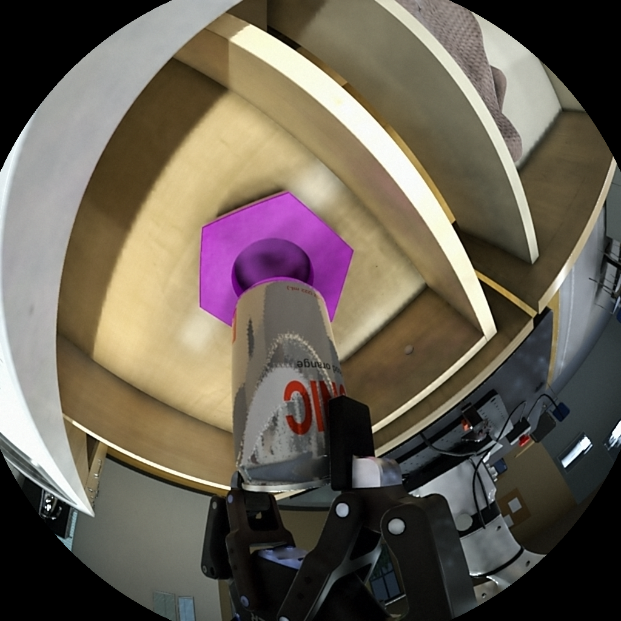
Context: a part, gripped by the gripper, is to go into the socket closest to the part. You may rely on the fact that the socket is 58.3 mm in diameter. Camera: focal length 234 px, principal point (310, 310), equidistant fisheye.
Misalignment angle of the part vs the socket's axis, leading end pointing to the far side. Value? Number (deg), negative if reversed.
-22
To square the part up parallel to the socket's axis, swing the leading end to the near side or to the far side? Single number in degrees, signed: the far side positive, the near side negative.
22
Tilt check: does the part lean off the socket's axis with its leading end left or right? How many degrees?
Left, 1 degree
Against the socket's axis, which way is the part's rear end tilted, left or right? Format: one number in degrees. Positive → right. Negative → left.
1
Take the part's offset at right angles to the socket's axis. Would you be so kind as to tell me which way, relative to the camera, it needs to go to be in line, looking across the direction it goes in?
Toward the camera
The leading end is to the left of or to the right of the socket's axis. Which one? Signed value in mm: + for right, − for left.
3.4
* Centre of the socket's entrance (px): (272, 278)
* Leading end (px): (278, 302)
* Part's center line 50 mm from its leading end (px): (286, 375)
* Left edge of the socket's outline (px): (231, 280)
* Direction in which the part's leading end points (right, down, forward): [-0.15, -0.80, 0.58]
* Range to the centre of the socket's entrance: 16.5 cm
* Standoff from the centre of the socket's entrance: 19.6 mm
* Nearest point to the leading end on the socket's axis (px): (272, 290)
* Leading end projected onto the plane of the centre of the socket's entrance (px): (277, 288)
